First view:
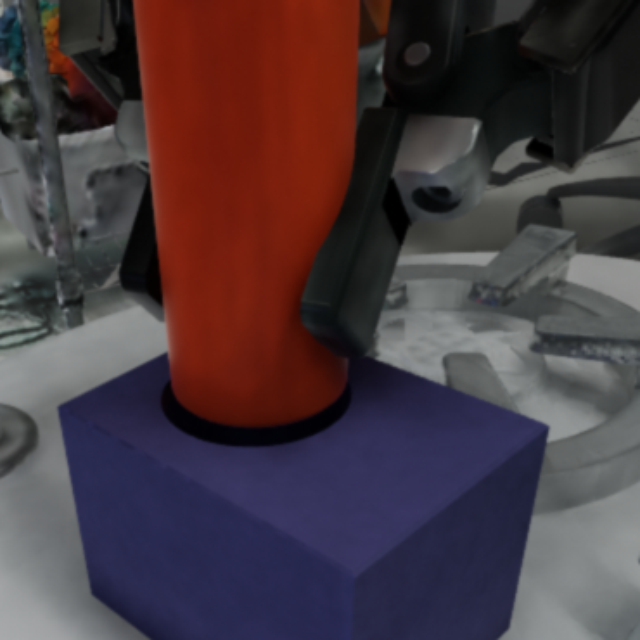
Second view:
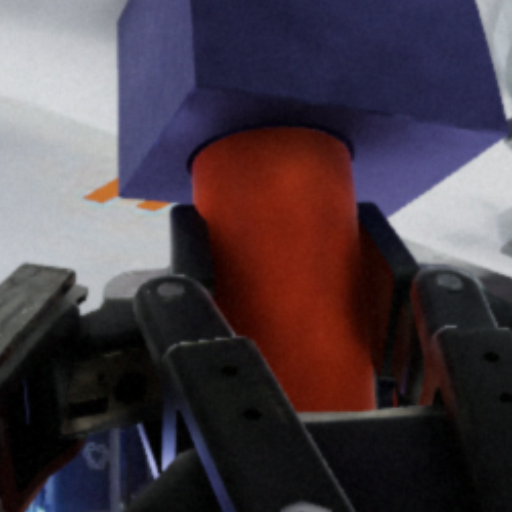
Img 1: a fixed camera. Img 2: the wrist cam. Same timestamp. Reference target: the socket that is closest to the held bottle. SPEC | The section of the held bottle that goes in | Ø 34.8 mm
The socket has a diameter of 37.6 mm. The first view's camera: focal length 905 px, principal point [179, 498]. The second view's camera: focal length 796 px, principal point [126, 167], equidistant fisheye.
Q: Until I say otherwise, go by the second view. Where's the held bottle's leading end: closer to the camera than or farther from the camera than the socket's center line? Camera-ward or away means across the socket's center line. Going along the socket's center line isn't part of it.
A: closer
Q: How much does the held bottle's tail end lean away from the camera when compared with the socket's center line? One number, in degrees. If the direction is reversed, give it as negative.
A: 0
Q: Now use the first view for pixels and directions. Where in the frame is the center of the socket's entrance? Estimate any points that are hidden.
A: [255, 393]
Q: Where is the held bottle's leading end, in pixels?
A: [258, 383]
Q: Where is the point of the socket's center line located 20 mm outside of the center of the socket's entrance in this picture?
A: [252, 299]
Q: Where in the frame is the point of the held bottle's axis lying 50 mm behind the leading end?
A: [249, 121]
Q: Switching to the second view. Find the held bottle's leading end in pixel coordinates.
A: [270, 160]
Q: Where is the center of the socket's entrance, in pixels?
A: [271, 162]
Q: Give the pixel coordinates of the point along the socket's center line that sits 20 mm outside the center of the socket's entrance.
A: [278, 247]
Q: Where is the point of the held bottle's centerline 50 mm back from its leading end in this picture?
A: [286, 390]
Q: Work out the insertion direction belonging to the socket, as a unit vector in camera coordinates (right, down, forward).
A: [-0.01, -0.91, 0.42]
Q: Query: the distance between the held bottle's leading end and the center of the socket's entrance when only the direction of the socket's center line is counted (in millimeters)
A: 0.9 mm
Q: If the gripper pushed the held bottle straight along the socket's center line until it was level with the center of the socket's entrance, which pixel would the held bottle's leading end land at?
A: [270, 156]
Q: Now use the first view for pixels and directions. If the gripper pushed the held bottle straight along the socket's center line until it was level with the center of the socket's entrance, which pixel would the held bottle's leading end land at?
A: [258, 387]
